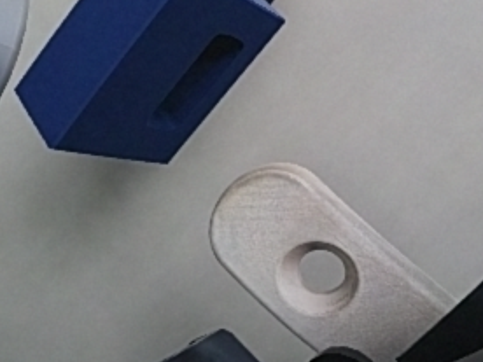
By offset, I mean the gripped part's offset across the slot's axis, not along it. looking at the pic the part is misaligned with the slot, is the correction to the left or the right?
to the right

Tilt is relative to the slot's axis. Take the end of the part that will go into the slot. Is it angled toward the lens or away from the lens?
Toward the lens

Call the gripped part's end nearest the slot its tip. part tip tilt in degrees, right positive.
-3

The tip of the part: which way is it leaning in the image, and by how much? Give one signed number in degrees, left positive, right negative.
3°
